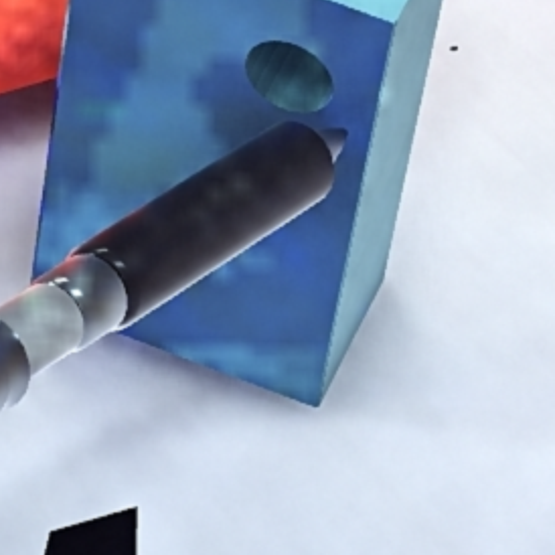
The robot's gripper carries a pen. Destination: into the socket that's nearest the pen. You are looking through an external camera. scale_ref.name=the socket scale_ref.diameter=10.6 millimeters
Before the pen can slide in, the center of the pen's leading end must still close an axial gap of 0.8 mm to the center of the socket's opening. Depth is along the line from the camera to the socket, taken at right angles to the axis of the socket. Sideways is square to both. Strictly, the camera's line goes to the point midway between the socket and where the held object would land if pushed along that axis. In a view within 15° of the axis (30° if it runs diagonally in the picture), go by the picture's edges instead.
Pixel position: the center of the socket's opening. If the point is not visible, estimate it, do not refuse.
[289, 76]

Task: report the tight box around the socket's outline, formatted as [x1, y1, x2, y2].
[244, 40, 333, 112]

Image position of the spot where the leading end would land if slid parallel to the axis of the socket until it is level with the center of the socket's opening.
[346, 127]

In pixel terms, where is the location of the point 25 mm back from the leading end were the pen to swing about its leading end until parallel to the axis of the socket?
[264, 281]

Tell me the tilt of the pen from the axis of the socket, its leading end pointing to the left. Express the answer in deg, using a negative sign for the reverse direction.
-17.1

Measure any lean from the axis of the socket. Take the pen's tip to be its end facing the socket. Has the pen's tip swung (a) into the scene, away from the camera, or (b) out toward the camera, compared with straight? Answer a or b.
a

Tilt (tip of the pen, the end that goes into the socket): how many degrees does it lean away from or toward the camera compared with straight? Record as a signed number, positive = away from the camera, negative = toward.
15.2°

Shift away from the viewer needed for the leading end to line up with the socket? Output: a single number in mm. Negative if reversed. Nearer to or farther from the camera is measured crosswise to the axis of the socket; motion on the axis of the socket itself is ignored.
-3
